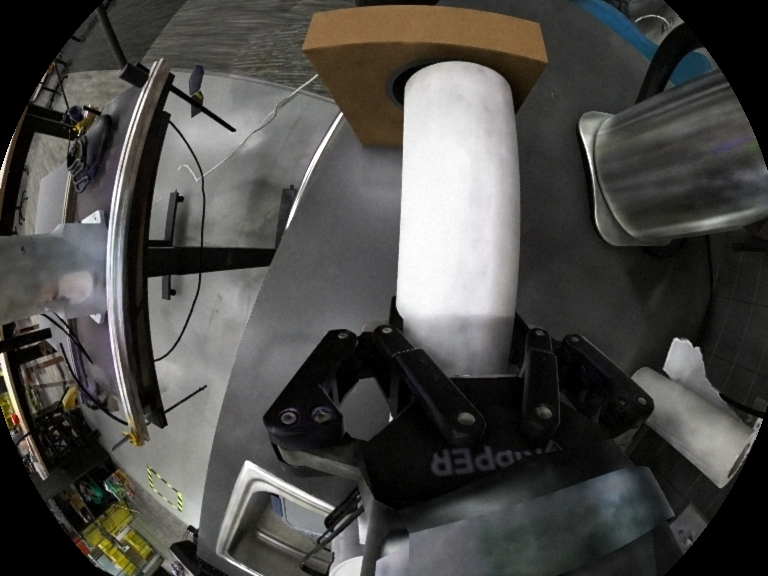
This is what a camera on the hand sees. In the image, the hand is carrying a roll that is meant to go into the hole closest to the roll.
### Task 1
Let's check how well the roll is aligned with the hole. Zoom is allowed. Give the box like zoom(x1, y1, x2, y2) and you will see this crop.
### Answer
zoom(280, 0, 740, 460)
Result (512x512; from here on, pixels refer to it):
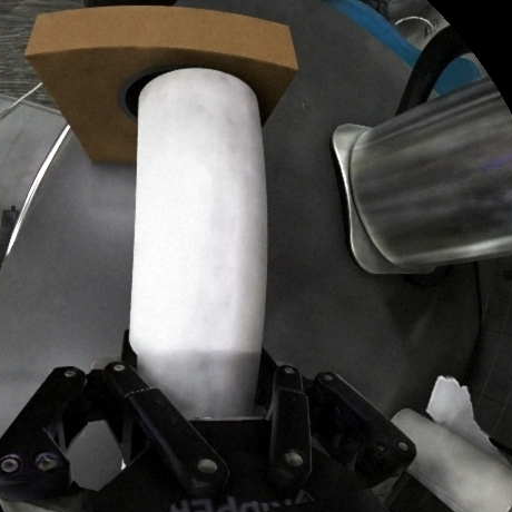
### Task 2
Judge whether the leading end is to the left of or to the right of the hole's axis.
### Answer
Right
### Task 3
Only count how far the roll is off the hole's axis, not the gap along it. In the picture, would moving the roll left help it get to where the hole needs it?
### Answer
Yes
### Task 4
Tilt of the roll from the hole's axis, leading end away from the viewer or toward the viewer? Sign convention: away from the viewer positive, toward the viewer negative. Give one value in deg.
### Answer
1
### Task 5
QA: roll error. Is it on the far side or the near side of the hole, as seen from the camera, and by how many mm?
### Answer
Near side, 13.6 mm
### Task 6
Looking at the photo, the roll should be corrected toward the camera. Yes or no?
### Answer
No
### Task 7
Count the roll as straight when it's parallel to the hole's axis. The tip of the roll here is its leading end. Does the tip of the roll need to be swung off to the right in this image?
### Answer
Yes.
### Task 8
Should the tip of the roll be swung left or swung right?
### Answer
It should be swung right.
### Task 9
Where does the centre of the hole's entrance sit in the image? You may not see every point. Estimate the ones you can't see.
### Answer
(183, 105)
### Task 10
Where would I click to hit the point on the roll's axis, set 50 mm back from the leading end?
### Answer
(201, 185)
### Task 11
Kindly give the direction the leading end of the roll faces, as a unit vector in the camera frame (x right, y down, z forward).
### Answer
[0.04, -0.99, -0.09]
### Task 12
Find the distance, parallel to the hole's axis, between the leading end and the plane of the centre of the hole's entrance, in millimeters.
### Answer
7.4 mm
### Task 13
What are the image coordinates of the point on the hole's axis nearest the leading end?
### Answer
(182, 115)
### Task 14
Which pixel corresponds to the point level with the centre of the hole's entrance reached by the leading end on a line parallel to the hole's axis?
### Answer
(198, 94)
